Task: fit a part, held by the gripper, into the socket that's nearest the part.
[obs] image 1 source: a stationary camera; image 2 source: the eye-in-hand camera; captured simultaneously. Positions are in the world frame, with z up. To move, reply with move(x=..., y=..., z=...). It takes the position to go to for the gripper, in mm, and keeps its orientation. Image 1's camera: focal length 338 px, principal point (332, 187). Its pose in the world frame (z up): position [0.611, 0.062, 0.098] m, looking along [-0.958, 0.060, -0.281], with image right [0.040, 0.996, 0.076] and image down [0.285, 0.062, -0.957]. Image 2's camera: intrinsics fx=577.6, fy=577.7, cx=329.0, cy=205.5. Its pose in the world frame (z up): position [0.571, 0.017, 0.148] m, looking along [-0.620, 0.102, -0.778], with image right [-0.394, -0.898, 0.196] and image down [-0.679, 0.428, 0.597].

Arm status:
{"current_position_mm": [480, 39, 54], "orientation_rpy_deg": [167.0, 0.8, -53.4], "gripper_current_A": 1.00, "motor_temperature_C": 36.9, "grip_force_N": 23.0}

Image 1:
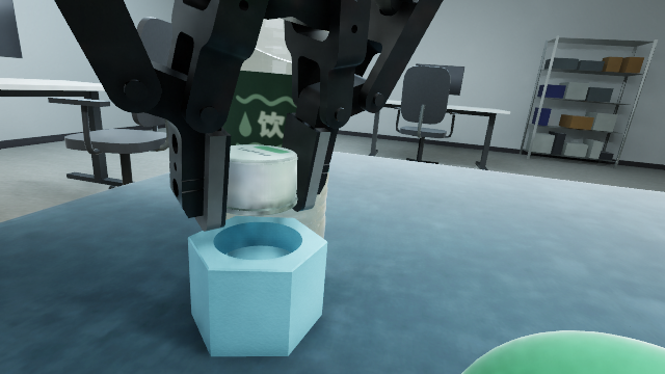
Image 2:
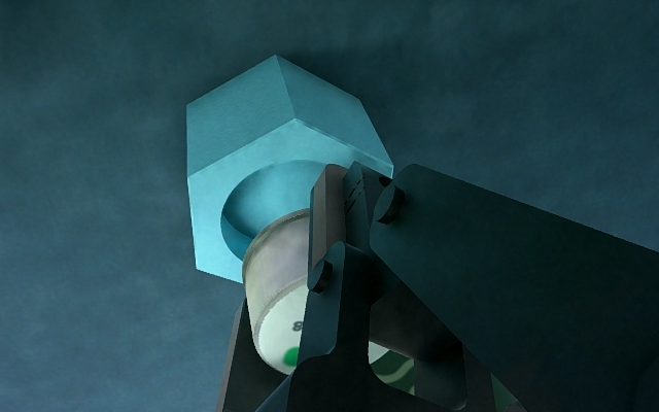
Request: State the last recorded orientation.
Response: [167.0, 0.8, -53.4]
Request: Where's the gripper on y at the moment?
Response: 39 mm
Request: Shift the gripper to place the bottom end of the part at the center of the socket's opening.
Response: move(x=482, y=41, z=38)
